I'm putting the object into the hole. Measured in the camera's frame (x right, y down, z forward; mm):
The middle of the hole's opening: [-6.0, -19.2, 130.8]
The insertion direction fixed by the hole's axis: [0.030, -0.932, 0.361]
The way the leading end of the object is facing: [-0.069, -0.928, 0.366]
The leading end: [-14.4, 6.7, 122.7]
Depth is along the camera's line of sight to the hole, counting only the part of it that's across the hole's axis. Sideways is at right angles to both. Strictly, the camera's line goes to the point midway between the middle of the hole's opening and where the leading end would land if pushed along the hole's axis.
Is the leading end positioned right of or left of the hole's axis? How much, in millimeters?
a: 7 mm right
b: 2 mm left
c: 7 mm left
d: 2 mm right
c

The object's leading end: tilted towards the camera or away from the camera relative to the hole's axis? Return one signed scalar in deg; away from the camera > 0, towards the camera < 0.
1

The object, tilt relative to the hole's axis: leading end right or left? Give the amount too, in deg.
6° left

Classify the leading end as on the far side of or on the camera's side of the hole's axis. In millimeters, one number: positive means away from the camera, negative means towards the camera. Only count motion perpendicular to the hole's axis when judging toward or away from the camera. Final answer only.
3
